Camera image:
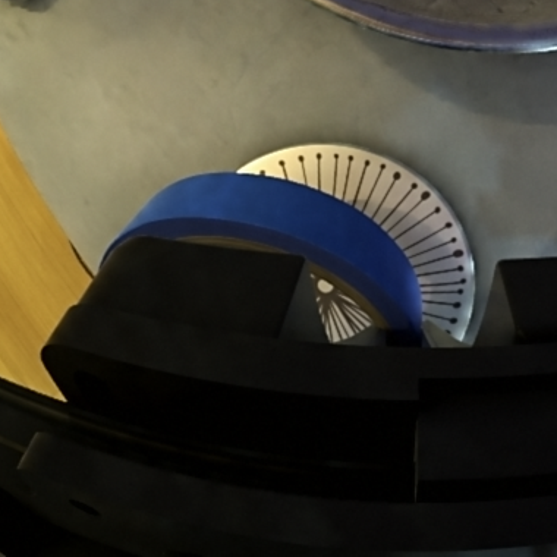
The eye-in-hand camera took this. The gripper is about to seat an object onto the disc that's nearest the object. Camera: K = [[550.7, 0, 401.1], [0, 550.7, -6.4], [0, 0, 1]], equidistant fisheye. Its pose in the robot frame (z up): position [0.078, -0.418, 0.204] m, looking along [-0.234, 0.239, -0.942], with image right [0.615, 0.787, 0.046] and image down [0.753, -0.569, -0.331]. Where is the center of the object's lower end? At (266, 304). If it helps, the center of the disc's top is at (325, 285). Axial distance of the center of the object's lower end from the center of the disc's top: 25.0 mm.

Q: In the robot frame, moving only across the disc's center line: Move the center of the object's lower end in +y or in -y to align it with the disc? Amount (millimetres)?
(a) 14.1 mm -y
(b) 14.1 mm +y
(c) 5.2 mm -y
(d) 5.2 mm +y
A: b
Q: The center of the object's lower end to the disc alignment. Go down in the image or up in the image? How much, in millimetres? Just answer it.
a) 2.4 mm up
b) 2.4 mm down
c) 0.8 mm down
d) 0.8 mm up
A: a
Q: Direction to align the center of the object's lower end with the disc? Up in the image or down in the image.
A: up
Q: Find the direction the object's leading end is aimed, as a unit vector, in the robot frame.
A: [-0.33, 0.34, -0.88]
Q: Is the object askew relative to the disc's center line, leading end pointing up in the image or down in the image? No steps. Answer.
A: up
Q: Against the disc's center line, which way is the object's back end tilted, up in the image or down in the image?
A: down
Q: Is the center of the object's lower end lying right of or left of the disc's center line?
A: left
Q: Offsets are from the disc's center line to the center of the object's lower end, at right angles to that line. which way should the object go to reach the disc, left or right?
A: right
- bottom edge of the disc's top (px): (327, 417)
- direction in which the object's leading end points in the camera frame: [0.02, -0.15, 0.99]
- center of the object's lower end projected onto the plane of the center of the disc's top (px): (280, 289)
